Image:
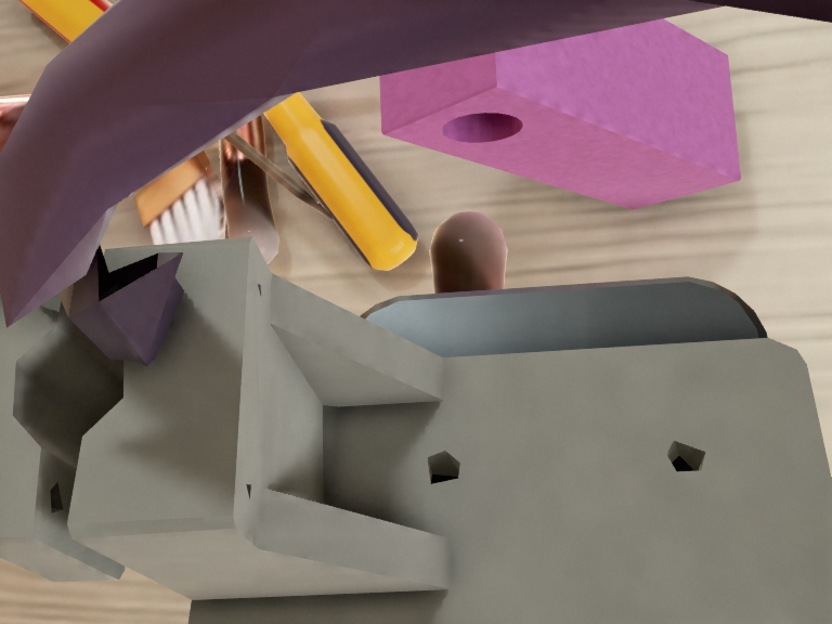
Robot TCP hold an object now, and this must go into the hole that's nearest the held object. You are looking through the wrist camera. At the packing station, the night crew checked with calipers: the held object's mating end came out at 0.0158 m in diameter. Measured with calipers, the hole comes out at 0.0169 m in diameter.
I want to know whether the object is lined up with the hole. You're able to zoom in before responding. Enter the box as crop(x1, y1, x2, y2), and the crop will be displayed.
crop(360, 60, 580, 280)
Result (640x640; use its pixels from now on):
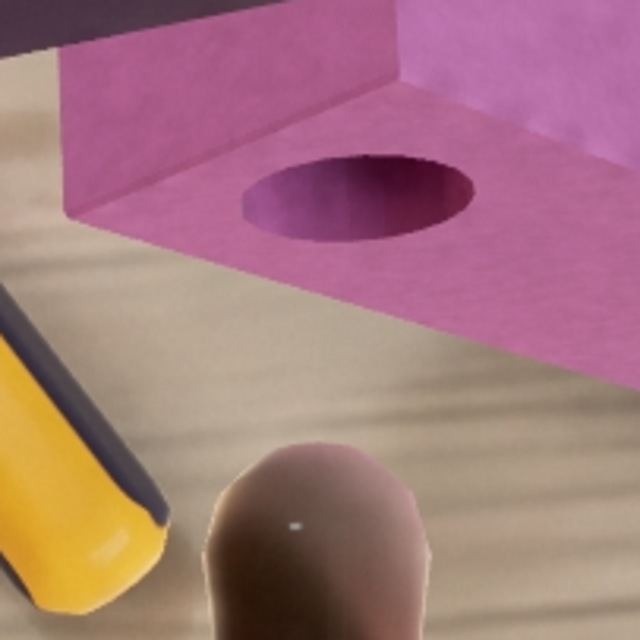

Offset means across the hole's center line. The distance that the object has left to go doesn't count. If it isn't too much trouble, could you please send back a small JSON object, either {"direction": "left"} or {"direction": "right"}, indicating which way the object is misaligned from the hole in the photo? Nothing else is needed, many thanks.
{"direction": "left"}

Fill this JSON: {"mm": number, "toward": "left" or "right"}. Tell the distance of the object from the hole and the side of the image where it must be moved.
{"mm": 4.2, "toward": "right"}

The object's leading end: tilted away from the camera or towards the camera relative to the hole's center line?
away

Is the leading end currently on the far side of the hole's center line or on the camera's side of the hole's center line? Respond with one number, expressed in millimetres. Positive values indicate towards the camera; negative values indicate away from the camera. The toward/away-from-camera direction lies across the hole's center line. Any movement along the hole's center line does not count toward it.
-0.1

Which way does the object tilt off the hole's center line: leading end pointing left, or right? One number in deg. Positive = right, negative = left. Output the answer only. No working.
-1
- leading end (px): (311, 450)
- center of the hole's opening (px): (356, 200)
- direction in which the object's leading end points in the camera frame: [-0.04, -0.95, 0.30]
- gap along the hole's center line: 18.3 mm
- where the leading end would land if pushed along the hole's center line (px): (298, 204)
